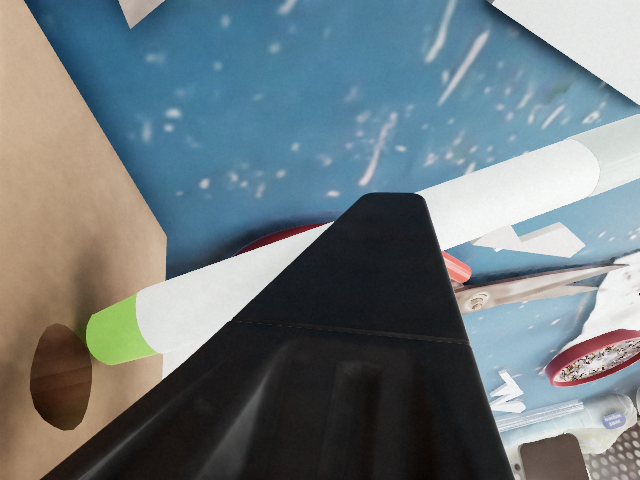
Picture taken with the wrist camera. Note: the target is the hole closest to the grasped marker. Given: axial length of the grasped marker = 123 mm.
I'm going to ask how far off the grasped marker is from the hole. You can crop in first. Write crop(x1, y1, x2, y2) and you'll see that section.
crop(0, 140, 340, 480)
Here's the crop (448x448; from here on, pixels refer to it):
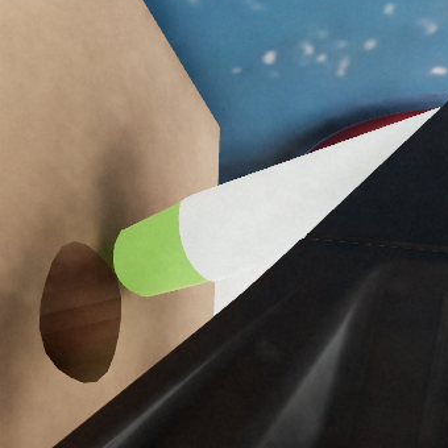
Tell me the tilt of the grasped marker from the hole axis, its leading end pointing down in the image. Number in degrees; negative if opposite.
7.5
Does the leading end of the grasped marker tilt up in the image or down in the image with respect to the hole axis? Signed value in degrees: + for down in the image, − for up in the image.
7.5
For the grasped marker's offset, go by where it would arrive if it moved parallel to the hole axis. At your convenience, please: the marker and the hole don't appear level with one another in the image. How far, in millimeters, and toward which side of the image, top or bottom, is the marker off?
Toward the top, 4 mm
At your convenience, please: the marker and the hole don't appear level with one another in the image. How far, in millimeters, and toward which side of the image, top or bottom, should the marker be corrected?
Toward the bottom, 4 mm
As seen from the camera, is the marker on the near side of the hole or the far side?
far
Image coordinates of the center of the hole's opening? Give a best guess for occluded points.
(85, 310)
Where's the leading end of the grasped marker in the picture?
(130, 264)
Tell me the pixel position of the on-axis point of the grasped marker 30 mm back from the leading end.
(337, 189)
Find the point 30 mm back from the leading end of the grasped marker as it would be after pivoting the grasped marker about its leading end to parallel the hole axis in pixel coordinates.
(345, 216)
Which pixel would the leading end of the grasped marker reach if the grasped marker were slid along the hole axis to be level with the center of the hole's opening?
(114, 268)
